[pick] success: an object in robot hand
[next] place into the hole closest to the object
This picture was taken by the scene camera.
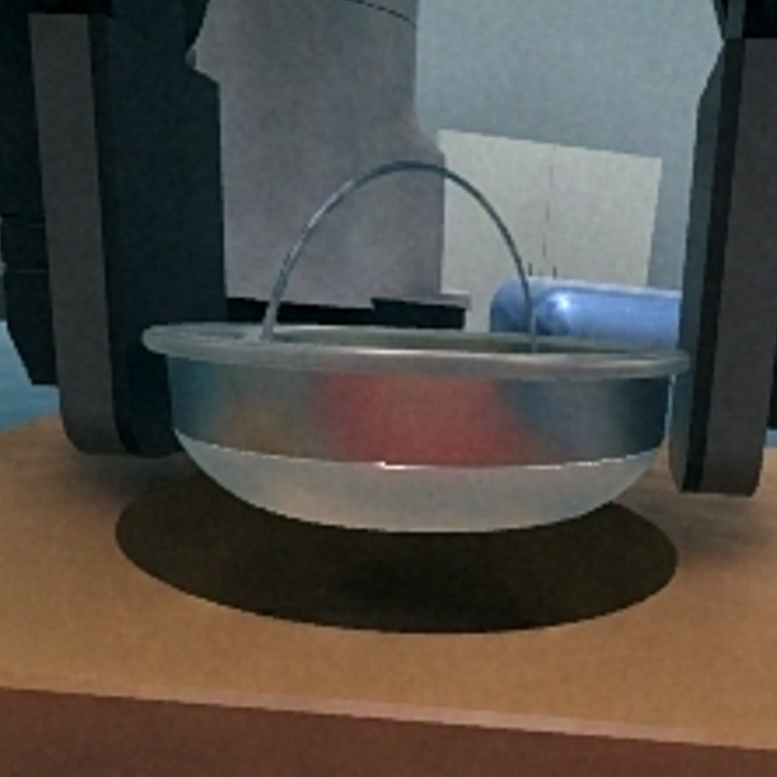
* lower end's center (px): (425, 490)
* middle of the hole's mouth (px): (410, 522)
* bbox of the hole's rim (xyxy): [116, 458, 677, 633]
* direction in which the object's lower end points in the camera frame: [-0.05, 0.97, 0.24]
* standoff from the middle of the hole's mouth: 2.0 mm
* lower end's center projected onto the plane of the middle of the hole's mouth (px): (424, 509)
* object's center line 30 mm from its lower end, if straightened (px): (446, 177)
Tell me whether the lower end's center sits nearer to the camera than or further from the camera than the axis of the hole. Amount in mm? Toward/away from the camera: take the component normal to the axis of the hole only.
further, 4.7 mm
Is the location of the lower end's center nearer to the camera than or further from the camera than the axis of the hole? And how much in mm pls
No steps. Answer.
further, 4.7 mm
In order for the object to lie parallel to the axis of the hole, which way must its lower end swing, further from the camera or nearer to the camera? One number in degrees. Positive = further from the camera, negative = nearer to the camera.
4
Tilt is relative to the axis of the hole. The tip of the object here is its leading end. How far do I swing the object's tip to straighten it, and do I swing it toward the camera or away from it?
4°, away from the camera
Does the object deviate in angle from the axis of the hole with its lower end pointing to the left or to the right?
right
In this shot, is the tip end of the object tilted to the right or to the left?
It's tilted to the right.
